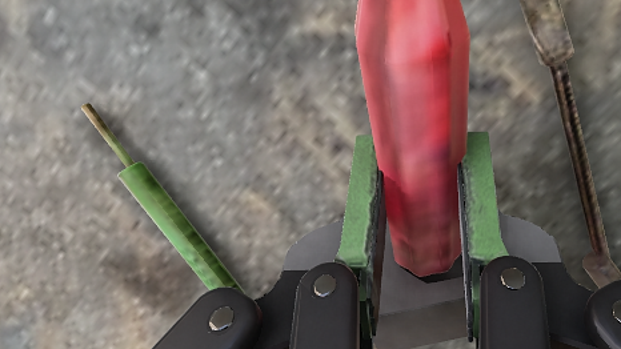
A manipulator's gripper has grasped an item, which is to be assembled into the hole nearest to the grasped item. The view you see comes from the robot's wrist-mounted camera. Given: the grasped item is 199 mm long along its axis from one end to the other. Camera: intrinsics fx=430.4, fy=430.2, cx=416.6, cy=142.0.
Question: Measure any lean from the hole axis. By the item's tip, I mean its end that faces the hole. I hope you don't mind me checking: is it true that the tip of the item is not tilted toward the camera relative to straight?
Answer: No

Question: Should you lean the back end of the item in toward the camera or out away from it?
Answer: toward

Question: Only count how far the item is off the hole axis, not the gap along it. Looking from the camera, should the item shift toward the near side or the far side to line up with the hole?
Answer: Far side

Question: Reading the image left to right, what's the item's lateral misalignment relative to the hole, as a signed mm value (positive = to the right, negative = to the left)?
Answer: -3.0 mm

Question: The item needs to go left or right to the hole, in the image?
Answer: Right

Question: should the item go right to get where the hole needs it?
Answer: yes
